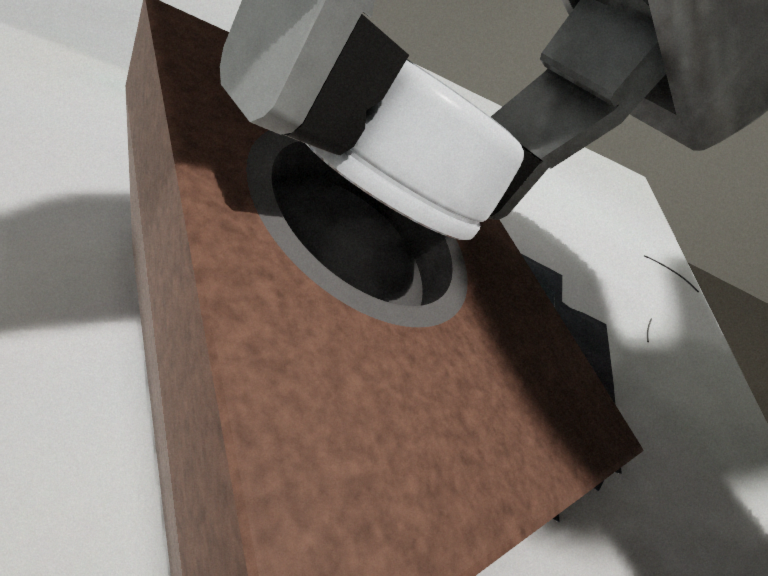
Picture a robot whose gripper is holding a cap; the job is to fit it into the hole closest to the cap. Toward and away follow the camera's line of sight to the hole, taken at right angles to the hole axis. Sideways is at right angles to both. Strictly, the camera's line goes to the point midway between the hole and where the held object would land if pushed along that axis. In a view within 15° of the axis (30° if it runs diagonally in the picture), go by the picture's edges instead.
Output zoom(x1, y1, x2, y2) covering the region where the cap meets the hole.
zoom(210, 90, 550, 430)
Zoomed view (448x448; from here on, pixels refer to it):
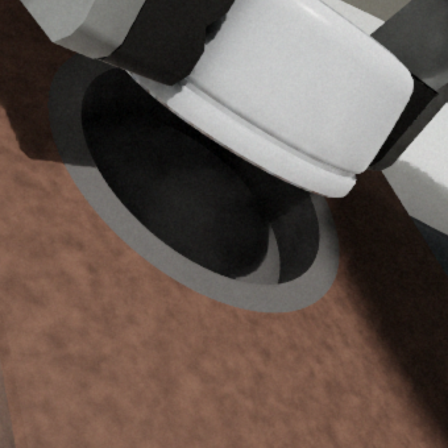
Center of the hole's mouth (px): [214, 166]
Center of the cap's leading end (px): [235, 121]
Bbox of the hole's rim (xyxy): [80, 66, 319, 284]
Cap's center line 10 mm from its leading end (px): [271, 61]
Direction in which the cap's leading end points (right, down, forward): [-0.52, 0.77, 0.38]
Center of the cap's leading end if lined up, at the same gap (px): [247, 126]
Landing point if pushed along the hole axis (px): [202, 162]

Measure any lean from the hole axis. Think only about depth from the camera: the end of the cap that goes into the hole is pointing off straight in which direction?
Toward the camera

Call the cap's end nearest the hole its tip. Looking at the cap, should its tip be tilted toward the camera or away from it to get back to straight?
away

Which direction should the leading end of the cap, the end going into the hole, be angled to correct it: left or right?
left

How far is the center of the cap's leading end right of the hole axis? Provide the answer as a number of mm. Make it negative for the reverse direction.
-1.9

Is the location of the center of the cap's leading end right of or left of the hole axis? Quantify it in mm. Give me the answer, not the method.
Left, 1.9 mm

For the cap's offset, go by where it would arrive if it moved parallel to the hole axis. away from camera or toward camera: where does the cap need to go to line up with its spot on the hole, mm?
away from camera, 1.2 mm

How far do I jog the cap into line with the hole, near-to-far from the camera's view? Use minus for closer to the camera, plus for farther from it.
+1.2 mm
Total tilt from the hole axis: 18°
